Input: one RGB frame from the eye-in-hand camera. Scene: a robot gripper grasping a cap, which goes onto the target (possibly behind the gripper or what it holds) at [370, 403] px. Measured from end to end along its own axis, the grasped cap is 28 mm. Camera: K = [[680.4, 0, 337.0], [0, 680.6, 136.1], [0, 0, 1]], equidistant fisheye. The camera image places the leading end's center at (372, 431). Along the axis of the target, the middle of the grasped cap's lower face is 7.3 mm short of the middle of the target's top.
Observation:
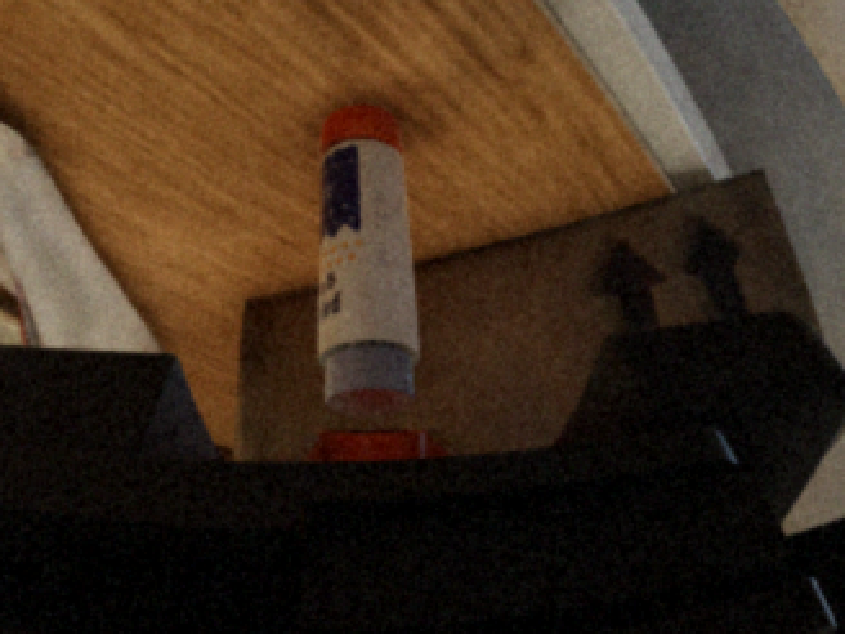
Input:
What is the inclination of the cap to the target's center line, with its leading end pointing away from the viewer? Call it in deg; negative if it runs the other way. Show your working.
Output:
If it were straight, the cap would be seen about 73° from end-on
It's seen about 92° from end-on
Its back end leans 92 - 73 = 19° away from the viewer, so its leading end points toward the viewer
Answer: -19

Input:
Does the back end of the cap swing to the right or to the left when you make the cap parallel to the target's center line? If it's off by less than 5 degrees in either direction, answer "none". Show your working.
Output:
Leading end at (372, 431)
10 mm back along its center line: (373, 471)
If it were straight, that would be at (373, 471)
The difference has a component of 0.0 px to the right
At about 4.24 px/mm, that's 0.0 / 4.24 = 0.0 mm
Its back end leans asin(0.0 / 10) = 0° that way
Answer: none

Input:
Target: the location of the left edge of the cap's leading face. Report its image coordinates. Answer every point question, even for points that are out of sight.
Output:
(316, 431)

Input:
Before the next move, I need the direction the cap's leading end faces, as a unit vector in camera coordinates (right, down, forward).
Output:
[0.00, -0.92, 0.39]

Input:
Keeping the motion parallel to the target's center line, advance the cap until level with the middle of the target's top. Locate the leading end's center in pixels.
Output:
(372, 403)

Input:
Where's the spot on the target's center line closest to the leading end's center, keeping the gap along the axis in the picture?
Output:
(370, 431)
